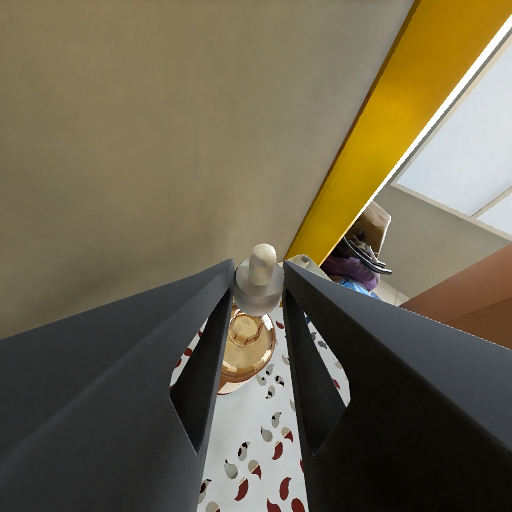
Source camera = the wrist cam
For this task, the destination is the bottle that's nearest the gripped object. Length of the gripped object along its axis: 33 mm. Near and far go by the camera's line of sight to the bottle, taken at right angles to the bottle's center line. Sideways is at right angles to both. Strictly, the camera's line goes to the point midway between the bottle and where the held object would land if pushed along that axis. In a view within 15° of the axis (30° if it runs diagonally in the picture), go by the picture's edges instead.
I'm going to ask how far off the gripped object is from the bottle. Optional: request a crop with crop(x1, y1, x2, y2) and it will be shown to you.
crop(190, 220, 350, 380)
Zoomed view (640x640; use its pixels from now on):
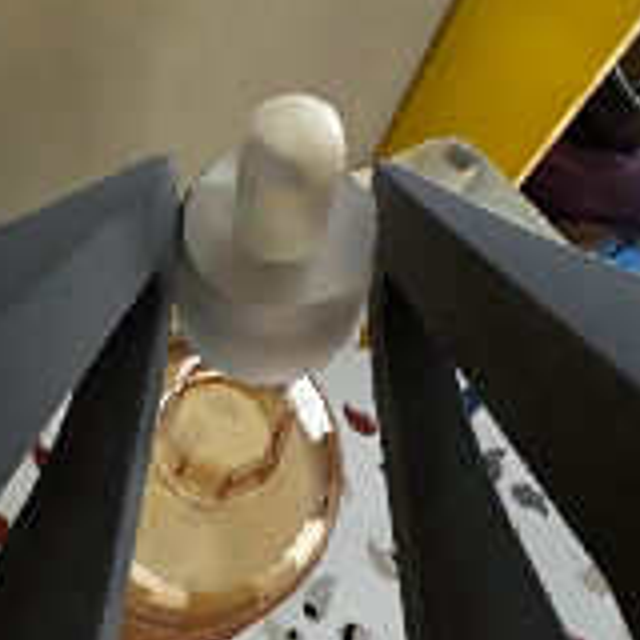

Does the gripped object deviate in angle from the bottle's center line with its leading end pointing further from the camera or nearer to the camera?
further

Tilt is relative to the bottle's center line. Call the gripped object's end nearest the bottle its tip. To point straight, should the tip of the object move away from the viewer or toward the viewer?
toward

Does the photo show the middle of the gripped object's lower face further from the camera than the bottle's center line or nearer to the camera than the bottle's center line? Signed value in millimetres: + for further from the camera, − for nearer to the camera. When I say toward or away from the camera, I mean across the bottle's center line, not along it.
+6.2

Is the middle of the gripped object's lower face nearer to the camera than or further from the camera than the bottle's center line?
further

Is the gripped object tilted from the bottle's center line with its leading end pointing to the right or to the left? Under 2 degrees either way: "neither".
right

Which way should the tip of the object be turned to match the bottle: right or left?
Left
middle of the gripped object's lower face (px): [267, 292]
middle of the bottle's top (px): [232, 406]
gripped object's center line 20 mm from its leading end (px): [271, 206]
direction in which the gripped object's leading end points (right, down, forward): [-0.02, 0.64, 0.77]
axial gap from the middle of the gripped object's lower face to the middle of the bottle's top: 22.4 mm
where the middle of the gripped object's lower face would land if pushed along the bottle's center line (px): [236, 365]
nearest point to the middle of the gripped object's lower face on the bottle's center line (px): [264, 338]
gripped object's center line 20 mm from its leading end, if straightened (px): [306, 201]
